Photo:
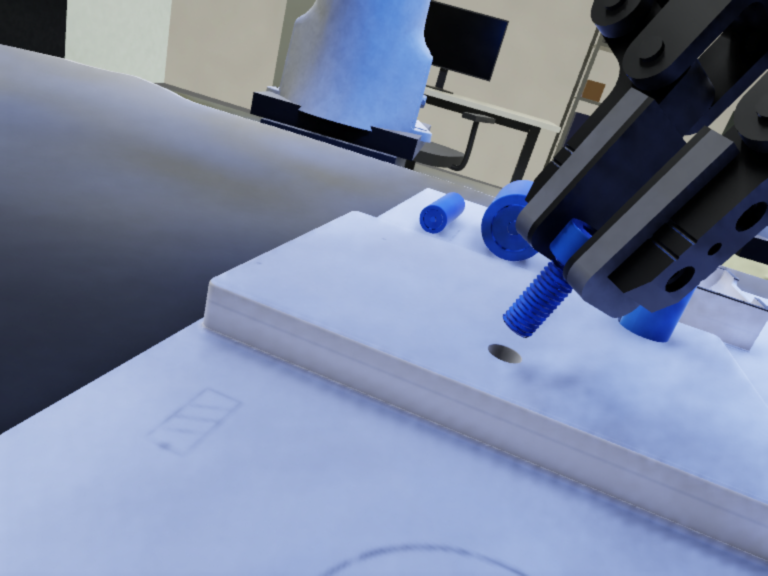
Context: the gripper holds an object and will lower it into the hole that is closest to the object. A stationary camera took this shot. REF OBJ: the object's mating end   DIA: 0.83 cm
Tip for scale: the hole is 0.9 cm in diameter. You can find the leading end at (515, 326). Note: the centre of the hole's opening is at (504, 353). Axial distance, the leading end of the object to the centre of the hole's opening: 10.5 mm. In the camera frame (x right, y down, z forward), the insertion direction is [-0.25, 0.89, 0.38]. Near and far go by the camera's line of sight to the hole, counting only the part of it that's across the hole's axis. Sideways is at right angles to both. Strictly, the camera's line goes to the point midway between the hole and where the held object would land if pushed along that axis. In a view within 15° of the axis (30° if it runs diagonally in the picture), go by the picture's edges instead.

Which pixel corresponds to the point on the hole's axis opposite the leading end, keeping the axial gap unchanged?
(518, 318)
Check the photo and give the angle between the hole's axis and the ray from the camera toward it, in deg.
65.4°
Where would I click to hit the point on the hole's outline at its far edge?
(507, 346)
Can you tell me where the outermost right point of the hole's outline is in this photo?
(521, 360)
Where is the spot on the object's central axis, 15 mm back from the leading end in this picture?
(556, 281)
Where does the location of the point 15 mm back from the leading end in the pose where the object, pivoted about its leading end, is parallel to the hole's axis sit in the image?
(538, 270)
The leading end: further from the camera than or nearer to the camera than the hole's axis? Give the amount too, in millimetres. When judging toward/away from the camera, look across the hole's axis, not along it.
nearer, 6 mm
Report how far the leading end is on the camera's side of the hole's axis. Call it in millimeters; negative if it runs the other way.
+6
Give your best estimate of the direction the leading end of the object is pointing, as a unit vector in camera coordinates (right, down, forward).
[-0.51, 0.73, 0.46]
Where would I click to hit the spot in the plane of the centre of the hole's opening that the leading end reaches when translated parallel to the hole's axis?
(501, 362)
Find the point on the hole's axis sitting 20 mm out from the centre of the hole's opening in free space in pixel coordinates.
(532, 284)
